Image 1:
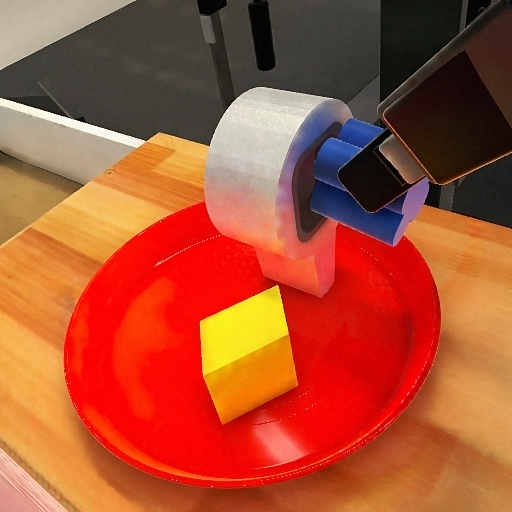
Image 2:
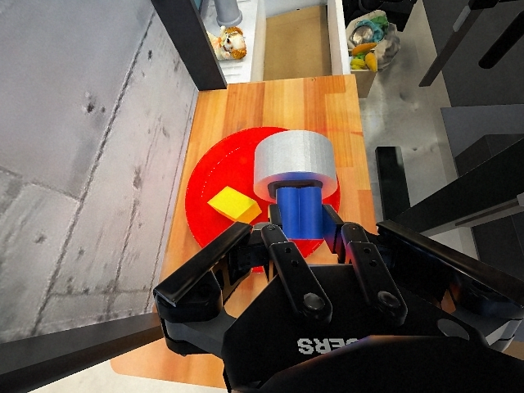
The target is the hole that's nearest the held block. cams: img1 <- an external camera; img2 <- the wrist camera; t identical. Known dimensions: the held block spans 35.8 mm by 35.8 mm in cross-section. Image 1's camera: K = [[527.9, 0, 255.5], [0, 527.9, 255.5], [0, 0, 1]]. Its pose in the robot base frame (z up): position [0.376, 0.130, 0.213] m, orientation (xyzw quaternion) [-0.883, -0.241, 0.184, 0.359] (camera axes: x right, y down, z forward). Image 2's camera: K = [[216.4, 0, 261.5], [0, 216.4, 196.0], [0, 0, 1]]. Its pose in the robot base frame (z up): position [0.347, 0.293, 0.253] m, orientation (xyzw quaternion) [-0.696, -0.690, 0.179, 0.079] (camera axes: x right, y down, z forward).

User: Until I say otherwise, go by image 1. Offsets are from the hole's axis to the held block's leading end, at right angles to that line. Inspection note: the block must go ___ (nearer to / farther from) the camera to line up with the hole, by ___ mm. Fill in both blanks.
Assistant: Farther from, 3.7 mm
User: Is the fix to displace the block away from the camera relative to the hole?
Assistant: Yes
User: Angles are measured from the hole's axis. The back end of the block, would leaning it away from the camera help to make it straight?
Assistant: No
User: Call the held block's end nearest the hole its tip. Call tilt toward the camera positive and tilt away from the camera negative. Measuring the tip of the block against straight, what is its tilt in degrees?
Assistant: +5°
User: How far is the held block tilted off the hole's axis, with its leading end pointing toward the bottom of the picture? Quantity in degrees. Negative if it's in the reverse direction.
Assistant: -8
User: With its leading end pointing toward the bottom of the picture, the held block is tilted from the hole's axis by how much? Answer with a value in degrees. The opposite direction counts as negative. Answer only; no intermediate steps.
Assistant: -8
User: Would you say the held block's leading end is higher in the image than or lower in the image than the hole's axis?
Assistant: higher
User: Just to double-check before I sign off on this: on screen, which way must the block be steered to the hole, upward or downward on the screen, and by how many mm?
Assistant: Downward, 8.8 mm
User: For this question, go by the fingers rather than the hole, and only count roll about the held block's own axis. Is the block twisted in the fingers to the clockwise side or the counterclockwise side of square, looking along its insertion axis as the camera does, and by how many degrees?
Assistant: the counterclockwise side, 6 degrees
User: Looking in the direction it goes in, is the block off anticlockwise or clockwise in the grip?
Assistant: anticlockwise
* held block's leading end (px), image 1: [332, 165]
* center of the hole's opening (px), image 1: [321, 183]
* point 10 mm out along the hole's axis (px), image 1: [341, 188]
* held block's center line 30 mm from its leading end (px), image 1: [396, 190]
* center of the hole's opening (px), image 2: [294, 191]
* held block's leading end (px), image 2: [297, 192]
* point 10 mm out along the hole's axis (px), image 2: [294, 201]
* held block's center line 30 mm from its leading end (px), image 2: [298, 227]
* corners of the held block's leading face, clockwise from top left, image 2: [275, 187], [323, 186], [316, 196], [277, 196]
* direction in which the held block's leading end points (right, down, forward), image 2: [0.01, -0.98, 0.20]
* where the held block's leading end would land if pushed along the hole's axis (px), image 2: [297, 186]
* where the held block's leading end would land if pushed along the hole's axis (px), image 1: [322, 162]
